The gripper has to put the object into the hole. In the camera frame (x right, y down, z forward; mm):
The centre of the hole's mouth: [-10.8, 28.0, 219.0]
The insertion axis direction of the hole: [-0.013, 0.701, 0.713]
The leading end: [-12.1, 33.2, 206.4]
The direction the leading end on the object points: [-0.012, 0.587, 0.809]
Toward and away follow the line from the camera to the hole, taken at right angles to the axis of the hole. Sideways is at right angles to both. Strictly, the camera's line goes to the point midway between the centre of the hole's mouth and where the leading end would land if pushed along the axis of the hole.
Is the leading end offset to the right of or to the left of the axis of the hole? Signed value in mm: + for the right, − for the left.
-2.2
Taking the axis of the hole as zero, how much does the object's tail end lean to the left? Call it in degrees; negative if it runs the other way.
1
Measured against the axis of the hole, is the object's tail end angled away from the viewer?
No
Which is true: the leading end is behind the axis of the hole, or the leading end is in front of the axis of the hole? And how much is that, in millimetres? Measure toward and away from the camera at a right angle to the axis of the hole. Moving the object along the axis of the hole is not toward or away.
In front, 12.4 mm
